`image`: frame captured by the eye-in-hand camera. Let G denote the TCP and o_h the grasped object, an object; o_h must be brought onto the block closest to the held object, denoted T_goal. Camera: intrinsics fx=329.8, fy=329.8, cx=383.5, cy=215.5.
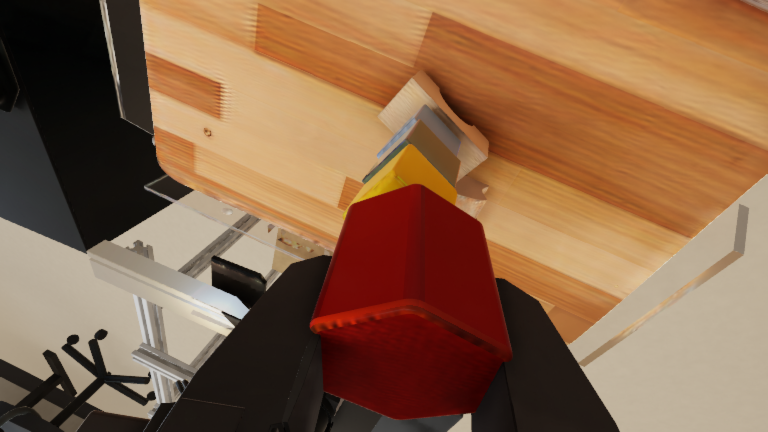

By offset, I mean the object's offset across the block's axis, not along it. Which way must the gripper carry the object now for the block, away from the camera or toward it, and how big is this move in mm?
Away from the camera, 8.5 mm.

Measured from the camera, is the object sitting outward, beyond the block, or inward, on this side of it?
Inward

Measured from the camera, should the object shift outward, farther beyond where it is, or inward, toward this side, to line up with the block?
Outward

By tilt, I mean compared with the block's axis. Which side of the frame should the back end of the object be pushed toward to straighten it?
Left

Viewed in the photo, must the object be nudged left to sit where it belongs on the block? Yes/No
Yes
